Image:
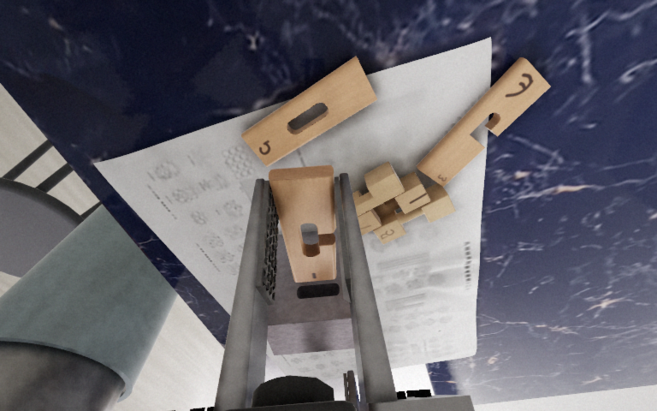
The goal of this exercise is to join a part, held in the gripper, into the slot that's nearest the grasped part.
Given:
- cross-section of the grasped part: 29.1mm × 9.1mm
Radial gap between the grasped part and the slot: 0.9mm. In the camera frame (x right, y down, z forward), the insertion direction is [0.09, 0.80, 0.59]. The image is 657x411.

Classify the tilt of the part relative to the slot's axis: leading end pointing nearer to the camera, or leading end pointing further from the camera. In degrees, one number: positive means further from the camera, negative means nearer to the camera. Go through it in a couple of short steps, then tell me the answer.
If it were straight, the part would be seen about 40° from end-on
It's seen about 30° from end-on
Its rear end leans 40 - 30 = 10° nearer to the camera, so its leading end points further from the camera
Answer: 10

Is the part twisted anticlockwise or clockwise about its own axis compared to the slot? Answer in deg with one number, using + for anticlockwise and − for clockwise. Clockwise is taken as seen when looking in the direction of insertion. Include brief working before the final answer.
Across its leading end, its midline runs from [293, 277] to [336, 273]
Matched to the slot, that would run from [293, 276] to [336, 274]
So it's rolled about 2° anticlockwise
Answer: 2

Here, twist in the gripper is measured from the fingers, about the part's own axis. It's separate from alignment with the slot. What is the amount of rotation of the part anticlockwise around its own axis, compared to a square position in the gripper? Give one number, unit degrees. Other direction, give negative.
1

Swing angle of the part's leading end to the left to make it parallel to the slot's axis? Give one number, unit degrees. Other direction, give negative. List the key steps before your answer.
Leading end at [315, 275]
50 mm back along its center line: [308, 229]
If it were straight, that would be at [304, 218]
The difference has a component of 2.1 px to the right
At about 1.77 px/mm, that's 2.1 / 1.77 = 1.2 mm
Its rear end leans asin(1.2 / 50) = 1° that way, so its leading end points to the left
Answer: -1

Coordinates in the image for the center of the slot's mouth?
[318, 290]

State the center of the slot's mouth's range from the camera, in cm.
20.6 cm

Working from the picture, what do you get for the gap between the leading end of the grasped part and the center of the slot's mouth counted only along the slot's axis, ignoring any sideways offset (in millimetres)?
17.2 mm

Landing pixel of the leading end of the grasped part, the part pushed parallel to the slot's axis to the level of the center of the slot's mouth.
[317, 290]
